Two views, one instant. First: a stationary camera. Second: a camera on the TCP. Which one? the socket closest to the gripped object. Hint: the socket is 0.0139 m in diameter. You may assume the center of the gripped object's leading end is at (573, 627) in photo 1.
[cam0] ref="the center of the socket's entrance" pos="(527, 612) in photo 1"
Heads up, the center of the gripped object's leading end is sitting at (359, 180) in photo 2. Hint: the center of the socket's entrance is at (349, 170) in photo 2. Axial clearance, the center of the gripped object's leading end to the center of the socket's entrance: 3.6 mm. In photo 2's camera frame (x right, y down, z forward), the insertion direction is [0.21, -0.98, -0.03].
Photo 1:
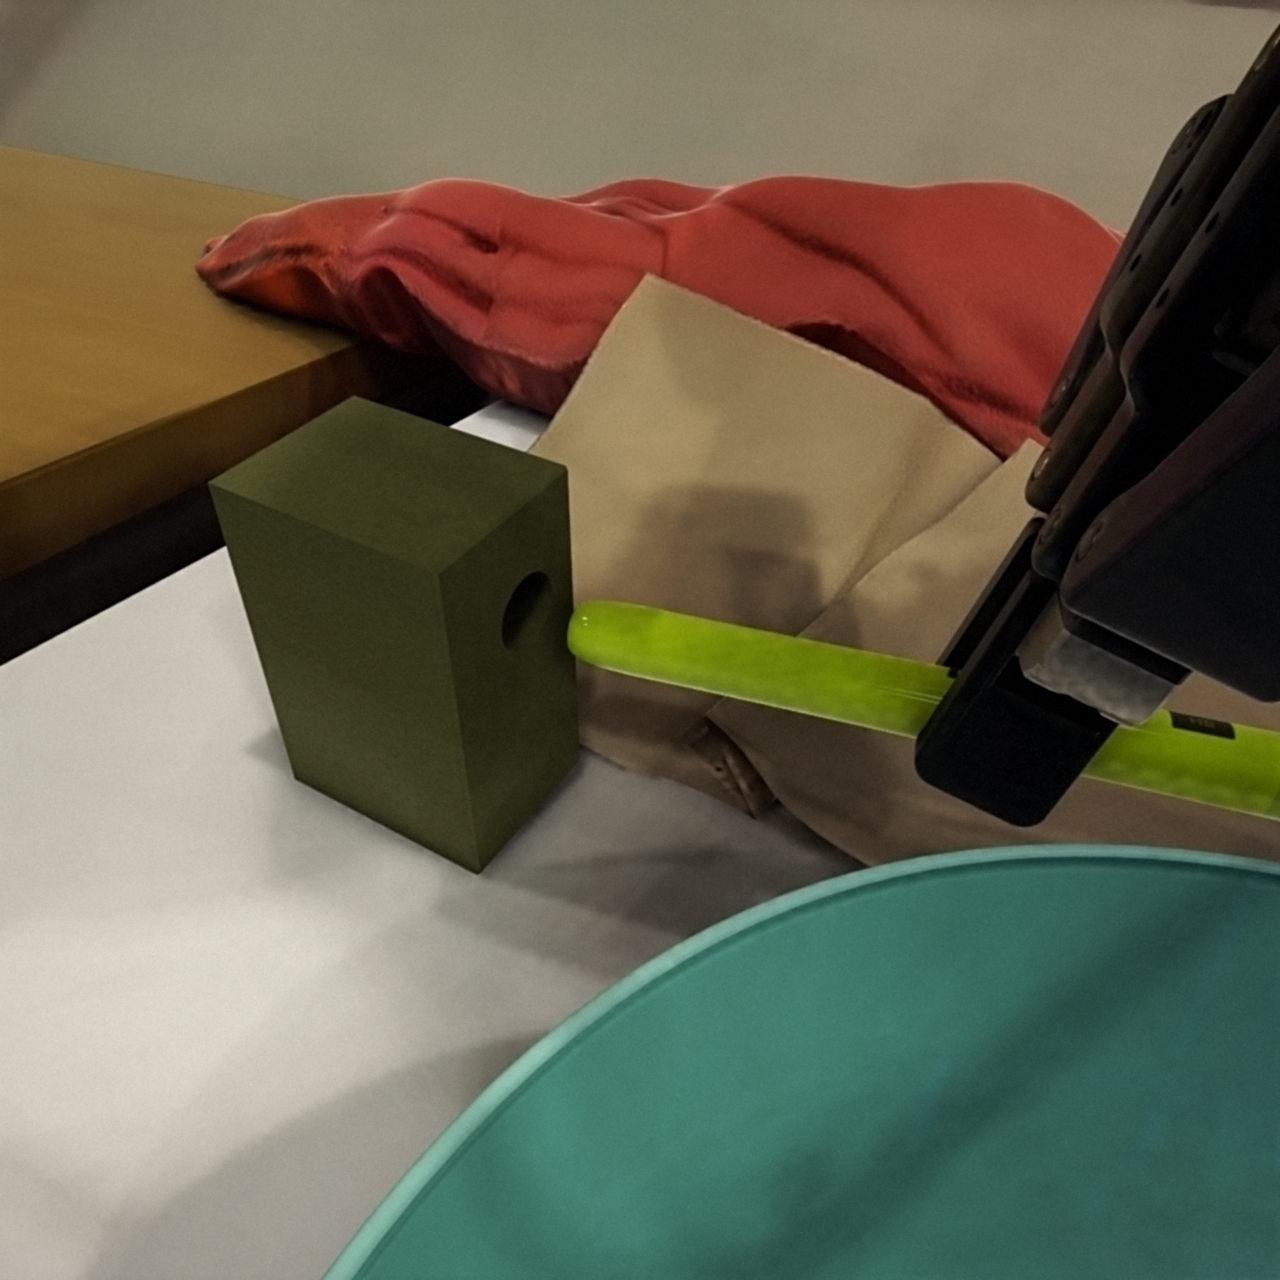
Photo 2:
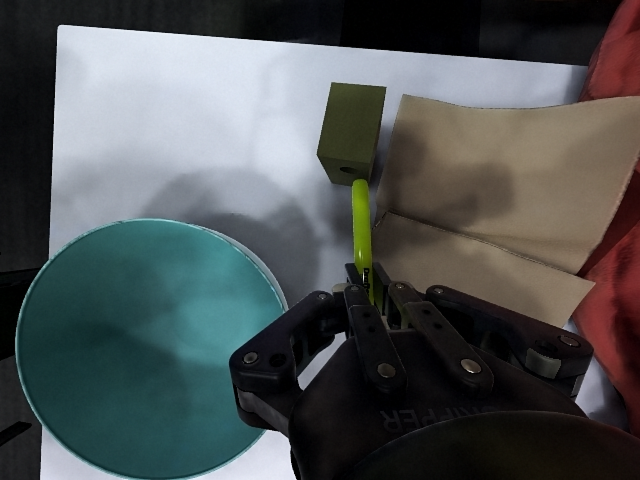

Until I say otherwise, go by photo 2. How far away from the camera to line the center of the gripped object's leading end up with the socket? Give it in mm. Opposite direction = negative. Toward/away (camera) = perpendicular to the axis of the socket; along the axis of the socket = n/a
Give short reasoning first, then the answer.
Photo 2: leading end at (359, 180), socket at (349, 170)
Photo 1: leading end at (573, 627), socket at (527, 612)
Let g be the gap along the axis, d the offset away from photo 2's camera, and s the offset to the right in photo 2
s ≈ 8.2 mm
In photo 2 it looks 5.1 mm out along the axis: 0.96 g + 0.28 d - 0.01 s = 5.1
In photo 1 it looks -0.6 mm across the axis (down is positive): 0.76 d - 0.65 s = -0.6
Solving: g = 3.6 mm, d = 6.2 mm
Final answer: -6.2
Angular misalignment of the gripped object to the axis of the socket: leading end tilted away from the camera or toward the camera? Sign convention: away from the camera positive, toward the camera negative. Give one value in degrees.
0
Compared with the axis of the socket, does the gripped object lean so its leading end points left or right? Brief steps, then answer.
Leading end at (359, 180)
50 mm back along its center line: (362, 250)
If it were straight, that would be at (344, 249)
The difference has a component of 18.0 px right
At about 1.42 px/mm, that's 18.0 / 1.42 = 12.7 mm
Its back end leans asin(12.7 / 50) = 15° that way, so its leading end points left
Final answer: left
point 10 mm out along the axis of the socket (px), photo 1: (579, 632)
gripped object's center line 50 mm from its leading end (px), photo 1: (868, 688)
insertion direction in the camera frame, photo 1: [-0.86, -0.34, 0.39]
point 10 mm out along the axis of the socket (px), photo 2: (346, 185)
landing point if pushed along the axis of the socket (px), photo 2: (360, 175)
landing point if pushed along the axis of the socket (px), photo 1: (555, 620)
